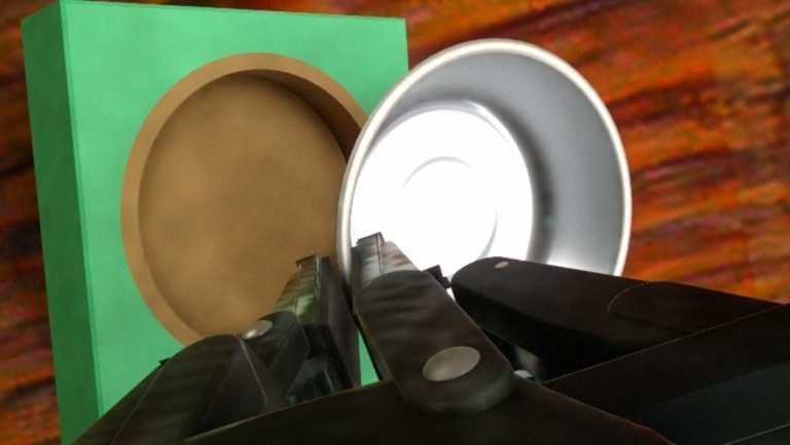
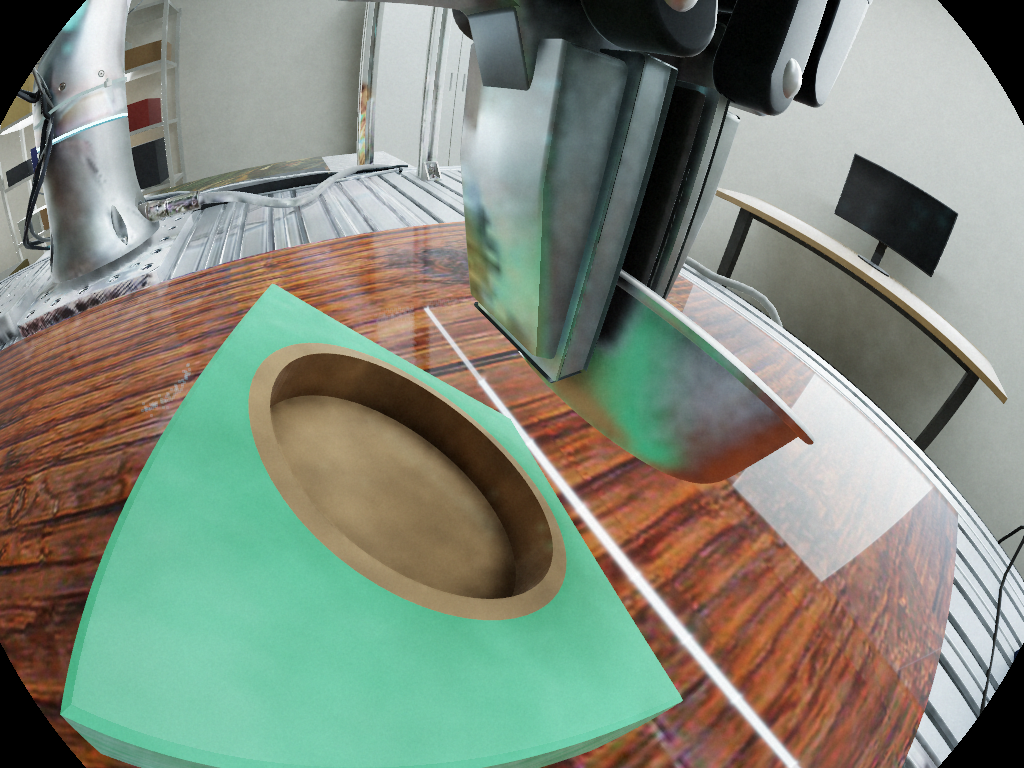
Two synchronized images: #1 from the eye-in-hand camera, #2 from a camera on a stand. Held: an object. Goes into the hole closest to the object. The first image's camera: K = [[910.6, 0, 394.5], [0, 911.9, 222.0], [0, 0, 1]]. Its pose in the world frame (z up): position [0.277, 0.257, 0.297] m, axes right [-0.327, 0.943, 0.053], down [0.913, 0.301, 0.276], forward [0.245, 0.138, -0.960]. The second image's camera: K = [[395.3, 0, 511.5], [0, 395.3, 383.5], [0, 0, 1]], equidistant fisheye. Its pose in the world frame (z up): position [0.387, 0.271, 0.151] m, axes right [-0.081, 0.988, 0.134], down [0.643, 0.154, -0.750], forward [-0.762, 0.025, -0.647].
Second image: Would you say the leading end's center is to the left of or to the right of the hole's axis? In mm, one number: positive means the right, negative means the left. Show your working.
Leading end at [610, 397], hole at [426, 456]
Gap along the axis ≈ 32.1 mm
Pushed straight in, it lands at [518, 500]
Its miss has a component of 98.6 px to the right
Scale that way ≈ 4.56 px/mm
Offset = 98.6 / 4.56 = 21.6 mm
Final answer: 21.6
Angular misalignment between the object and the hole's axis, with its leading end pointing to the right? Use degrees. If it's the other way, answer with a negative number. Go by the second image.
3
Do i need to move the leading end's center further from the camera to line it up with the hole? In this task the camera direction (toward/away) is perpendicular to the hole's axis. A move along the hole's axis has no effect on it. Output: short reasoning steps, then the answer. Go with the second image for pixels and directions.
The second image: leading end at [610, 397], hole at [426, 456]
The first image: leading end at [442, 214], hole at [272, 211]
Let g be the gap along the axis, d the offset away from the second image's camera, and s the offset to the right in the second image
s ≈ 21.6 mm
In the second image it looks 33.2 mm out along the axis: 0.89 g + 0.45 d - 0.07 s = 33.2
In the first image it looks 0.9 mm across the axis (down is positive): -0.83 d + 0.56 s = 0.9
Solving: g = 32.2 mm, d = 13.5 mm
Final answer: No
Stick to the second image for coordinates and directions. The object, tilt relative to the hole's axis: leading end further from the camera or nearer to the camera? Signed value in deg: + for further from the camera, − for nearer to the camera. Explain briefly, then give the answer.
If it were straight, the object would be seen about 86° from end-on
It's seen about 77° from end-on
Its tail end leans 86 - 77 = 9° nearer to the camera, so its leading end points further from the camera
Final answer: 9
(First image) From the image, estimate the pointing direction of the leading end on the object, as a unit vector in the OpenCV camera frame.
[-0.52, -0.10, 0.85]
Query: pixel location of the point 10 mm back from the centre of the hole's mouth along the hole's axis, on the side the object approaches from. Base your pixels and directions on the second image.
[454, 420]
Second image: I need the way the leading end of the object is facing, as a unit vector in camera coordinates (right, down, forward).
[-0.53, 0.77, 0.34]
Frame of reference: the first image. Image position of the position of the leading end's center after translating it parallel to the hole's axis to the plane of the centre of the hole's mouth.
[358, 214]
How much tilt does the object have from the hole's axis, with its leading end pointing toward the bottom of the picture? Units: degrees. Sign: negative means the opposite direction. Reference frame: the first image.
-6
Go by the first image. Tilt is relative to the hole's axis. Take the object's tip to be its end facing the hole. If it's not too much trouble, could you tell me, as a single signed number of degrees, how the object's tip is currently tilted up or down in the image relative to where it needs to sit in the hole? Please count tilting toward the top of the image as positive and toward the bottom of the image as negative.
+6°
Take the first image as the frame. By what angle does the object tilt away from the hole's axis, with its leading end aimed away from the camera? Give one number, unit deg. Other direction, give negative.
8
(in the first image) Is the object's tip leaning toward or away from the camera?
It's leaning away from the camera.
